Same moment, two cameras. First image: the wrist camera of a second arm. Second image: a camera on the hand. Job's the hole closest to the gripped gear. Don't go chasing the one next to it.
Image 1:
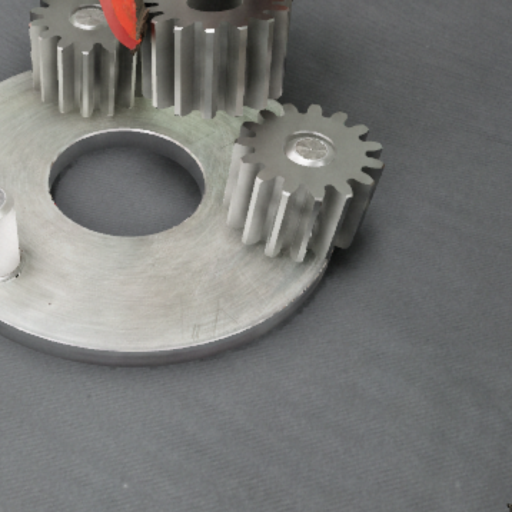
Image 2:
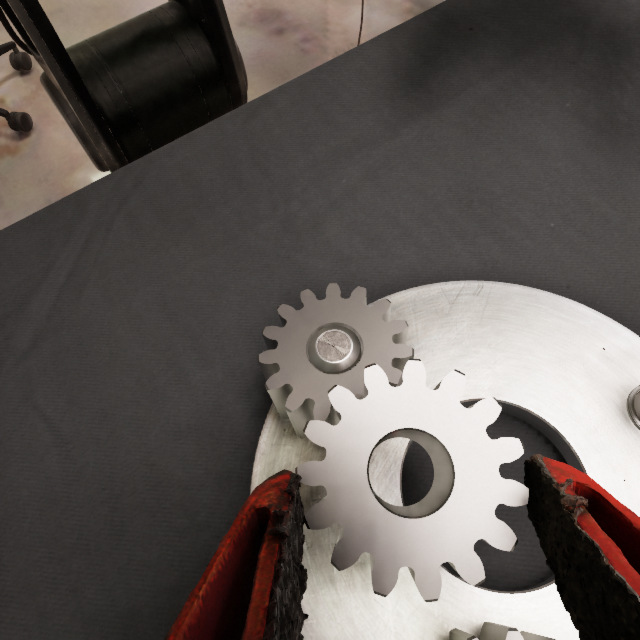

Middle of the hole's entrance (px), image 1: (126, 179)
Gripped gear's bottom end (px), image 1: (212, 87)
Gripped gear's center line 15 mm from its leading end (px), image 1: (213, 38)
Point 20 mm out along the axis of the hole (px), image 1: (129, 128)
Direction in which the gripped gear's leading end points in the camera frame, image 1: [0.07, 0.74, 0.67]
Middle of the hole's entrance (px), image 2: (494, 487)
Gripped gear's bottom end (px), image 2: (400, 471)
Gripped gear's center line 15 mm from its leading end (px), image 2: (405, 471)
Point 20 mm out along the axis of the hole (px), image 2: (512, 471)
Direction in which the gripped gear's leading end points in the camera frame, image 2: [0.08, 0.29, 0.95]
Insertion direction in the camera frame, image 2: [0.09, 0.48, 0.87]
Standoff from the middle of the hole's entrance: 27.2 mm
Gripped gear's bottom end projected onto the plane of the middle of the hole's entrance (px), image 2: (395, 492)
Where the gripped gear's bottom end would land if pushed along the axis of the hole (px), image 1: (201, 158)
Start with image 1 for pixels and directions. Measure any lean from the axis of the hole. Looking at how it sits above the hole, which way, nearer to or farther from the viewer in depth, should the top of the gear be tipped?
Toward the viewer
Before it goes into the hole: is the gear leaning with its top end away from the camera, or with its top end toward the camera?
away
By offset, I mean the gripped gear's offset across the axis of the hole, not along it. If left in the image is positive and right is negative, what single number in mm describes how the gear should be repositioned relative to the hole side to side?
+23.7 mm
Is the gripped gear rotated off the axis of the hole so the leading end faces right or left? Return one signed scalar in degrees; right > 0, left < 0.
+6
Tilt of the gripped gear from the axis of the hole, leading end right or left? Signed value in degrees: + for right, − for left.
+6
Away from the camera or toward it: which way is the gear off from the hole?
away
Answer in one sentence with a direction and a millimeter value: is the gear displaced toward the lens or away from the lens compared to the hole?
It is displaced 13.6 mm away from the lens.
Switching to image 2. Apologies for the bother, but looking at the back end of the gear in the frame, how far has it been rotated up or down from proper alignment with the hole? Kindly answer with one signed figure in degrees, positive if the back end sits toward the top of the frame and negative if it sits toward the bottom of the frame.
-12°
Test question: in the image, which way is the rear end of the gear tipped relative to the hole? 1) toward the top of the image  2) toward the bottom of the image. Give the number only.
2
